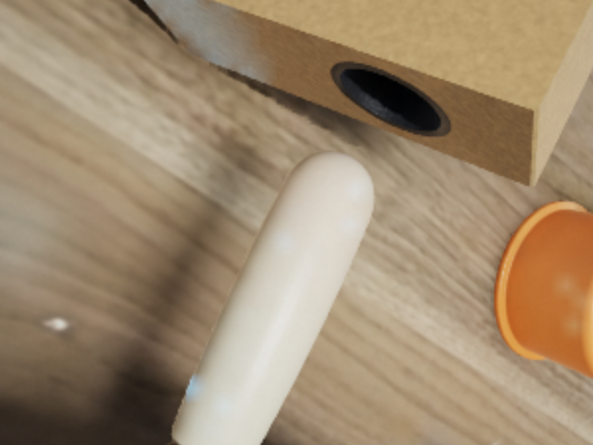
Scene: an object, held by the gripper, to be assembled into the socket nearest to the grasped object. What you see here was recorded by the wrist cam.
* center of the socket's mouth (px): [389, 101]
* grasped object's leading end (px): [347, 157]
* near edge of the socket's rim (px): [400, 83]
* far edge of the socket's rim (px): [380, 116]
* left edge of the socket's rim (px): [340, 74]
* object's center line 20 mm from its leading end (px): [298, 260]
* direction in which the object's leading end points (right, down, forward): [0.43, -0.89, 0.14]
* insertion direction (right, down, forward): [0.47, -0.87, 0.14]
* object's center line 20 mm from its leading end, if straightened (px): [293, 257]
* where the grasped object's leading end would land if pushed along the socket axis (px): [385, 87]
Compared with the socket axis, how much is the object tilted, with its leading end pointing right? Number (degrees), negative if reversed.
-3
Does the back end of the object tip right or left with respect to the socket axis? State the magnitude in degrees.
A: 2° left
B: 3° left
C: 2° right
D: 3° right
D
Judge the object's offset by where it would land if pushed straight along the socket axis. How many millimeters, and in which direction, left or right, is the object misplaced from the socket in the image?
1.9 mm, left
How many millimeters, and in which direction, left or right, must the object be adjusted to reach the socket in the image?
1.9 mm, right
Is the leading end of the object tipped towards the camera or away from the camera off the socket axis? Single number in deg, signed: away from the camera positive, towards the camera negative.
0
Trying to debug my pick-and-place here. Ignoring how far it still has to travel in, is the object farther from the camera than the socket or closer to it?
Closer
